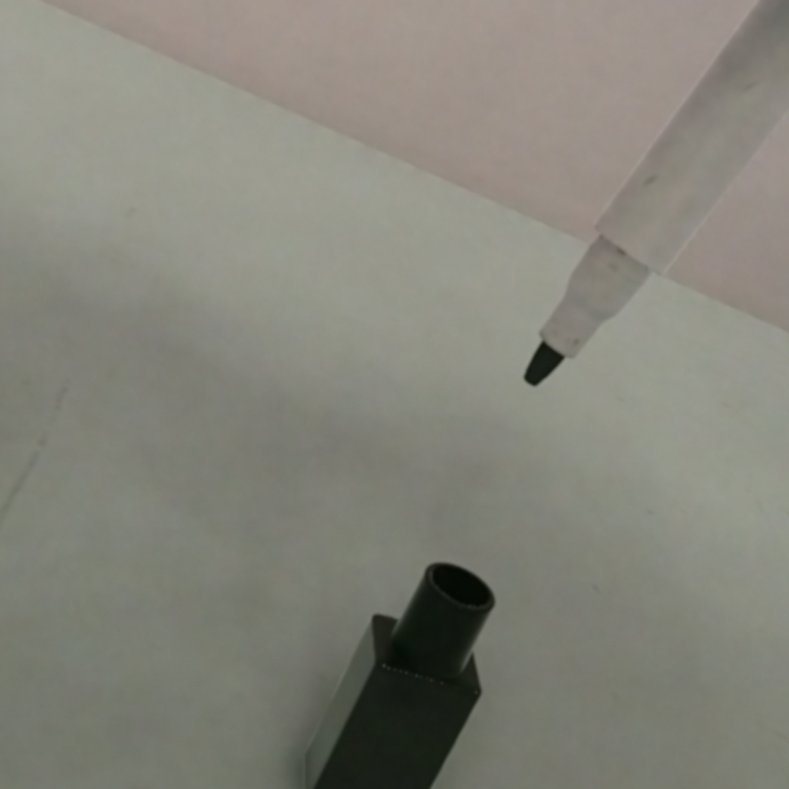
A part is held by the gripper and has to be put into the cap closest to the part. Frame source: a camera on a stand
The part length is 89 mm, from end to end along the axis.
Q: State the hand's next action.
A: Swing the part's top 10° to the left and 4° toward the viewer, pivoting on its leading end. Shift the part 3.4 mm to the right and 1.2 mm away from the viewer. Then guide it straight in.

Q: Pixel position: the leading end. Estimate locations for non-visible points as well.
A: (528, 383)

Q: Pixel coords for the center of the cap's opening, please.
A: (460, 585)

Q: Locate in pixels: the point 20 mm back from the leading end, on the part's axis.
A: (638, 235)

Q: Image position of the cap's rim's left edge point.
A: (432, 570)

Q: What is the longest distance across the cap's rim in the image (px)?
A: 63 px

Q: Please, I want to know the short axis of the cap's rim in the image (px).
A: 30 px

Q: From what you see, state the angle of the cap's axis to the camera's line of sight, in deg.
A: 62°

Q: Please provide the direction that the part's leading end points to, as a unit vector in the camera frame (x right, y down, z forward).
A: [-0.55, 0.79, 0.26]

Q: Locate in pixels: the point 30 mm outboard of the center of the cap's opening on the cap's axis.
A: (571, 366)

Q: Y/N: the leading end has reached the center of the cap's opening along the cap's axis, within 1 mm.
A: No

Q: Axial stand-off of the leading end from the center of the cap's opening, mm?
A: 26.5 mm

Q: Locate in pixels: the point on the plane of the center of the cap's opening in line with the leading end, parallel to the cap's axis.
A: (432, 576)
